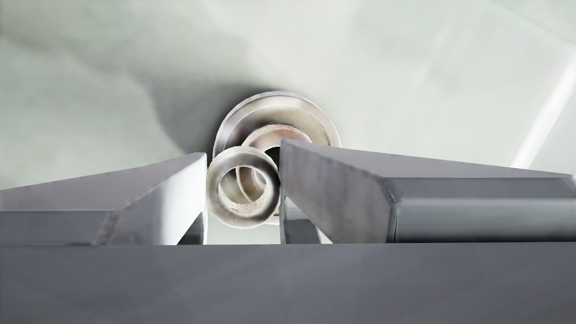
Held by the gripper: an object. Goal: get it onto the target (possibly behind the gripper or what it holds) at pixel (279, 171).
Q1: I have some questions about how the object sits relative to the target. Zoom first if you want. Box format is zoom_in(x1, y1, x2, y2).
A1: zoom_in(90, 64, 350, 324)
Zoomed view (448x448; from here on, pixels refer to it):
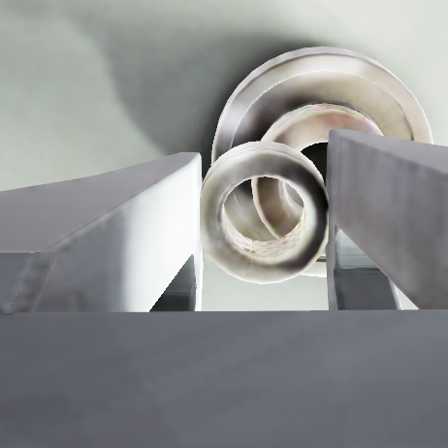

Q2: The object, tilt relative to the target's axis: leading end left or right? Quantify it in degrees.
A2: Left, 1°

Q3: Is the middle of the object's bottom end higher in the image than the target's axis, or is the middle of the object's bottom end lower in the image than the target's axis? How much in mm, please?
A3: Lower, 1.7 mm

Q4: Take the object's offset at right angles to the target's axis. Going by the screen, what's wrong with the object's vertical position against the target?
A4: It's low
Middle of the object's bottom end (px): (263, 202)
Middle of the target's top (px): (327, 185)
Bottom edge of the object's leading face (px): (264, 265)
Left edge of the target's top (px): (251, 186)
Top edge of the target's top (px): (326, 110)
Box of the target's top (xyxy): [251, 111, 401, 257]
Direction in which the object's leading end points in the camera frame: [-0.08, -0.19, 0.98]
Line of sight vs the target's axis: 12°
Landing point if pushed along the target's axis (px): (264, 199)
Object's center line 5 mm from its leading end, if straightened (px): (263, 212)
